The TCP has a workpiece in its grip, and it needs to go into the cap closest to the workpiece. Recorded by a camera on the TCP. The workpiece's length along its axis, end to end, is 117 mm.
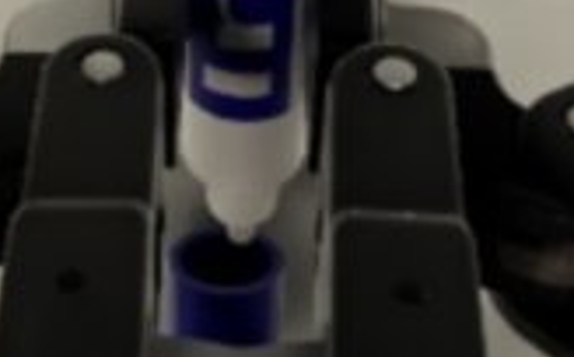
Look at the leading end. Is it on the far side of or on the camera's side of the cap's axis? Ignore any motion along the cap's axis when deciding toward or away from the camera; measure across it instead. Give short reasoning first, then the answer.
Leading end at [240, 233], cap at [226, 259]
Gap along the axis ≈ 6.6 mm
Pushed straight in, it lands at [239, 269]
Its miss has a component of 9.5 px towards the camera
Scale that way ≈ 3.73 px/mm
Offset = 9.5 / 3.73 = 2.5 mm
Answer: Camera's side
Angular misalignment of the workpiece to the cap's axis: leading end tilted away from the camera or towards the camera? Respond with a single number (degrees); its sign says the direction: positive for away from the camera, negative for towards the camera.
16
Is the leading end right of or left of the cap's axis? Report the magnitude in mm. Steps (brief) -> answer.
Leading end at [240, 233], cap at [226, 259]
Gap along the axis ≈ 6.6 mm
Pushed straight in, it lands at [239, 269]
Its miss has a component of 13.0 px right
Scale that way ≈ 6.37 px/mm
Offset = 13.0 / 6.37 = 2.0 mm
Answer: 2.0 mm right
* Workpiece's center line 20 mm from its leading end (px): [243, 141]
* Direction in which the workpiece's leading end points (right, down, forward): [0.00, 0.78, 0.63]
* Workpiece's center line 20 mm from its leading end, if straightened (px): [244, 119]
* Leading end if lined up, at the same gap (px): [227, 223]
